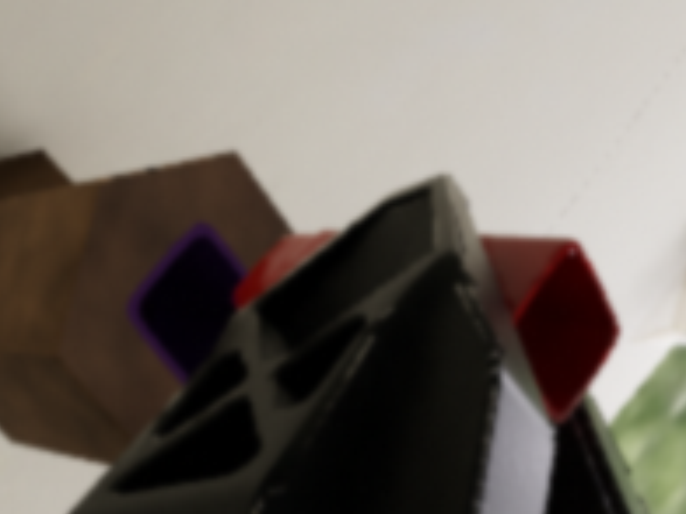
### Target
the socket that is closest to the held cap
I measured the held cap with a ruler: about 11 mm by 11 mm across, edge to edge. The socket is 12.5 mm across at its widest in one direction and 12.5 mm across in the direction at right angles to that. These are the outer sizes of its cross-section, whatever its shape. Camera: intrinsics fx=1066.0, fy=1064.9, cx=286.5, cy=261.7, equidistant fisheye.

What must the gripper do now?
Swing the held cap's rear end 5 degrees up in the image and 3 degrees away from the camera, pivoting on its leading end. Shift the held cap 1 mm down in the image and 1 mm toward the camera. Then push it straight in.
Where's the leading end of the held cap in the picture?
[281, 298]
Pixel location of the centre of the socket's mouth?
[202, 310]
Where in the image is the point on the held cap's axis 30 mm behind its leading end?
[516, 326]
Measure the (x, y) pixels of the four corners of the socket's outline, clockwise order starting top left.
[202, 226], [266, 310], [201, 393], [131, 308]
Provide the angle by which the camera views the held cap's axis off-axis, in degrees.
37 degrees
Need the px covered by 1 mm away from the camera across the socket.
7.7
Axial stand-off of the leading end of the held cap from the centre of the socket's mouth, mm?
11 mm
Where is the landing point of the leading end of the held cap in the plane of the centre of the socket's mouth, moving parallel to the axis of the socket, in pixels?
[213, 300]
